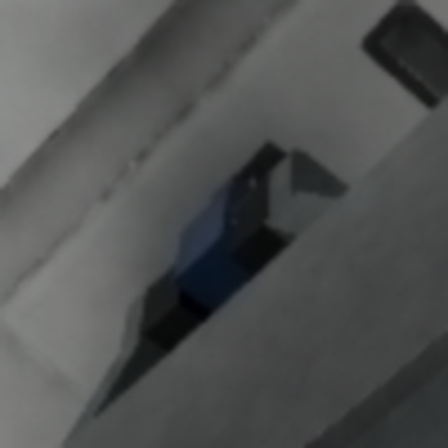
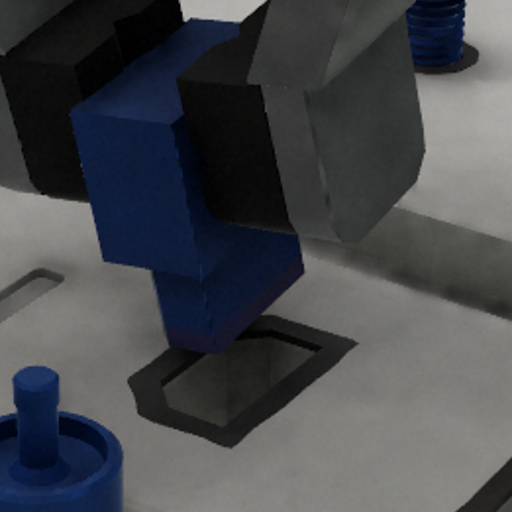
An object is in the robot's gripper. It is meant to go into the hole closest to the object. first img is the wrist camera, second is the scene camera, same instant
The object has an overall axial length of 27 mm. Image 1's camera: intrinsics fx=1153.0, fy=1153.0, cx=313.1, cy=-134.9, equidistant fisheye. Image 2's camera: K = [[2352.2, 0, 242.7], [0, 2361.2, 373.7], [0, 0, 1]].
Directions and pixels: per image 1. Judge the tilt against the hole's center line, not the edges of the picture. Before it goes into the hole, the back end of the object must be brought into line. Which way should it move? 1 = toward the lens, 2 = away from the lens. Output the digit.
1
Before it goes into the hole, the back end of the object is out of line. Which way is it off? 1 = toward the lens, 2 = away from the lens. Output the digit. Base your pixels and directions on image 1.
2
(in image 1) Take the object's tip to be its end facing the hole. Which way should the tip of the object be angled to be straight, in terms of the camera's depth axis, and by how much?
Away from the camera, 10.4°
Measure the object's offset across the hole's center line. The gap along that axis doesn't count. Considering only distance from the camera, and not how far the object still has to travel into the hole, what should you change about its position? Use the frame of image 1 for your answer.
Move it farther from the camera
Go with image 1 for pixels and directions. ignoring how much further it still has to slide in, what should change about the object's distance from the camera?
make it farther
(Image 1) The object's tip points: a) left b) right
b
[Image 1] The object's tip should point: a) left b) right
a
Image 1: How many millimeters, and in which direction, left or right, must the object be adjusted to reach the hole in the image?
6 mm, right
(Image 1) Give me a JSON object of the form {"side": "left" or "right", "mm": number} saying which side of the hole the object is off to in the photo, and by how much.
{"side": "left", "mm": 6}
